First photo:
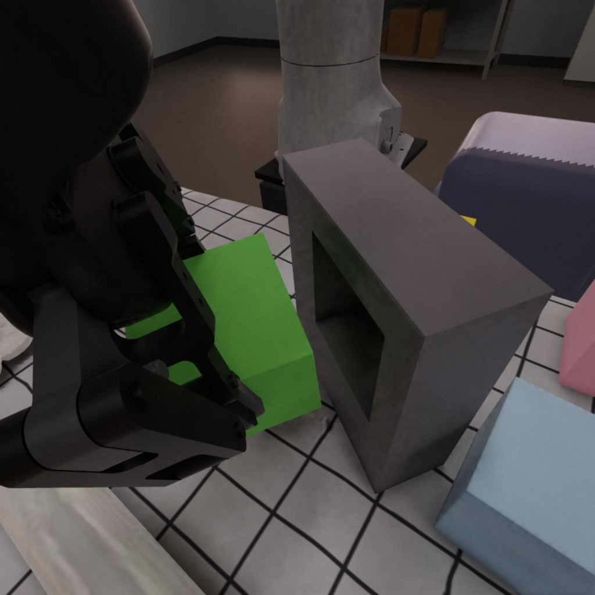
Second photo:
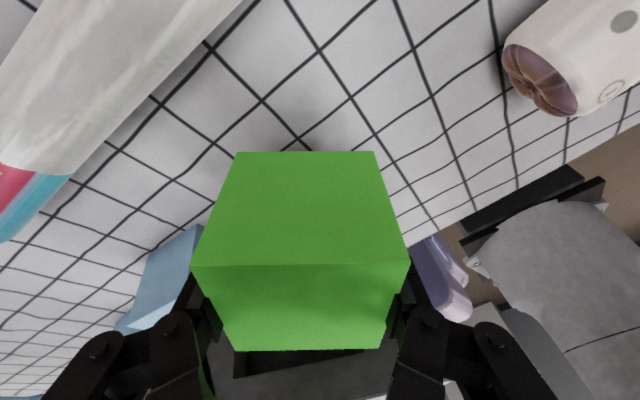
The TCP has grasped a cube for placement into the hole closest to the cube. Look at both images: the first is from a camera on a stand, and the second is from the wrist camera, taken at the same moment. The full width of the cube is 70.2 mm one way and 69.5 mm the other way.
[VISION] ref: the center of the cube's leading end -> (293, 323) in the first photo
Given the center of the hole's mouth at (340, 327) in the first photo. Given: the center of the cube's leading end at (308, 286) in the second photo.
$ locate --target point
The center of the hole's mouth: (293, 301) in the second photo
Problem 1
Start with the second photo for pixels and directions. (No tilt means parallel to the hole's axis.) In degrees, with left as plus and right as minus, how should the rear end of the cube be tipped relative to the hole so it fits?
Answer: +2°
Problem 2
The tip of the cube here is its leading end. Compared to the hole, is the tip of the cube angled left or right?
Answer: Left.
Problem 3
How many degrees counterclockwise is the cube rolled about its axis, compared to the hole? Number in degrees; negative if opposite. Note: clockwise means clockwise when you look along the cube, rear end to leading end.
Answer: -9
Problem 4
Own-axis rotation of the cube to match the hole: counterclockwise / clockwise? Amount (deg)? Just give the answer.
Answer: Counterclockwise, 9°
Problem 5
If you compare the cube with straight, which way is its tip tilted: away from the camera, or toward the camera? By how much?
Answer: Toward the camera, 6 degrees
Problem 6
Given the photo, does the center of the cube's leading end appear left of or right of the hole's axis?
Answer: Right
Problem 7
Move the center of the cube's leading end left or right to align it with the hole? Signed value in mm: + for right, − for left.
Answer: -10.2
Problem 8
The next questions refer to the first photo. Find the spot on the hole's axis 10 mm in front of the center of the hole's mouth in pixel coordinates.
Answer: (322, 333)
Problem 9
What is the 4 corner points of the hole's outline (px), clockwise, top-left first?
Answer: (311, 229), (385, 336), (369, 423), (315, 322)
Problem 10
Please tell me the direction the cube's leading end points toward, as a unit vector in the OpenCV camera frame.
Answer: [0.94, -0.33, 0.10]
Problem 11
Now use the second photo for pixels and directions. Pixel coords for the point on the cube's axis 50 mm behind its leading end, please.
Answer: (305, 227)
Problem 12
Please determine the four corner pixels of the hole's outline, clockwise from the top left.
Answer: (238, 261), (336, 246), (364, 352), (232, 379)
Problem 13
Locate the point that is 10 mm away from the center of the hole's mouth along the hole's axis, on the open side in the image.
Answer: (292, 294)
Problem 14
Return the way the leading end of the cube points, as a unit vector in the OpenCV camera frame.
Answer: [0.00, 0.76, 0.65]
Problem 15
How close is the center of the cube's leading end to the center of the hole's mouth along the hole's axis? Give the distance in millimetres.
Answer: 21.7 mm
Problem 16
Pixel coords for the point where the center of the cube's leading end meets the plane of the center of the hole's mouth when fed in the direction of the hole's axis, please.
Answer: (309, 301)
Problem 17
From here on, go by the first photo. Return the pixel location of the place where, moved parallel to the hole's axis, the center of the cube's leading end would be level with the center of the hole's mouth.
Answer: (332, 311)
